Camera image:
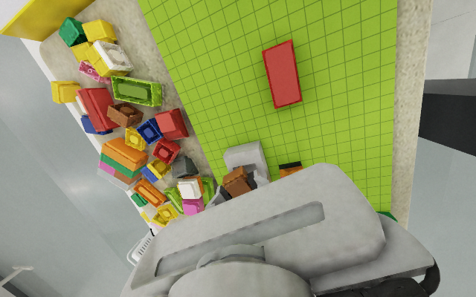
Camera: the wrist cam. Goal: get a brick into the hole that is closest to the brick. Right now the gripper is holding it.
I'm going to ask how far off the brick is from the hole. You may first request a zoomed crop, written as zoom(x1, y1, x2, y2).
zoom(190, 140, 290, 240)
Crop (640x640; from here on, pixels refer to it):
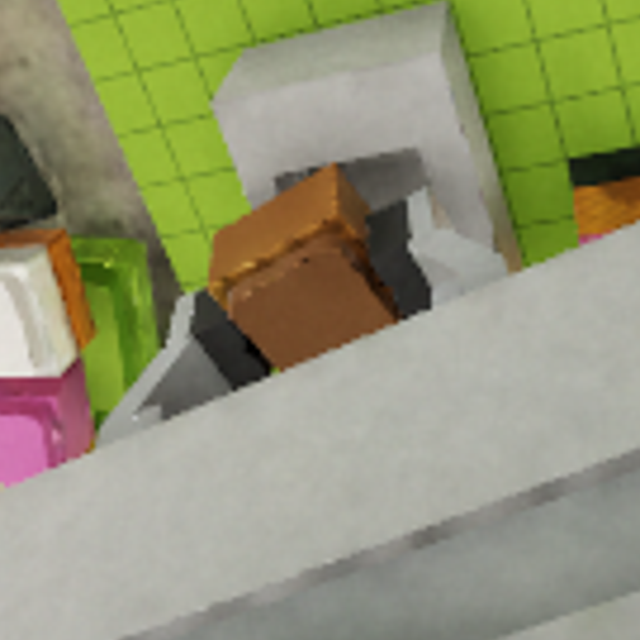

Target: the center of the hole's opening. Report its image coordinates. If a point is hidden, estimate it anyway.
[365, 226]

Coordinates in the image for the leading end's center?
[314, 248]

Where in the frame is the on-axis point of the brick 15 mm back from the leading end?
[315, 293]

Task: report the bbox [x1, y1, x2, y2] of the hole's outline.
[271, 146, 459, 299]

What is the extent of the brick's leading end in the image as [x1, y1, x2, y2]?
[212, 161, 413, 329]

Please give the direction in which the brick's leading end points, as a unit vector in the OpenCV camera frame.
[-0.01, -0.41, 0.91]

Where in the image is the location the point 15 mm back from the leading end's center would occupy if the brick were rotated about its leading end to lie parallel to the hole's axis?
[301, 291]

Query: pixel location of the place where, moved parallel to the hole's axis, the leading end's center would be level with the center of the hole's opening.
[319, 230]

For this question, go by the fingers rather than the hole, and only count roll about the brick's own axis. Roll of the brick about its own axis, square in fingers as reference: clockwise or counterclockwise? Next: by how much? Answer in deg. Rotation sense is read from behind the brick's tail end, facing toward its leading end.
counterclockwise, 6°

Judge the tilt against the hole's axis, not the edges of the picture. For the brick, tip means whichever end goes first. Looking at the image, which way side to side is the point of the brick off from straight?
Left

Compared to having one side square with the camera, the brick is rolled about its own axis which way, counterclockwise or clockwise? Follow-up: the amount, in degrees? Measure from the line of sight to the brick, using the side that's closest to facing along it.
counterclockwise, 33°

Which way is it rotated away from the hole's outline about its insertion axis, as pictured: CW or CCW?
CCW

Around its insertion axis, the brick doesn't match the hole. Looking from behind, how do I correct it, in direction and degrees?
Clockwise by 16°

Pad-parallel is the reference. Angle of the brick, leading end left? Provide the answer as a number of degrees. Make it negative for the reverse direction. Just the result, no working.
+1

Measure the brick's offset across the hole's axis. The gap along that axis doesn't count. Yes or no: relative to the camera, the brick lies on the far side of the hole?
Yes
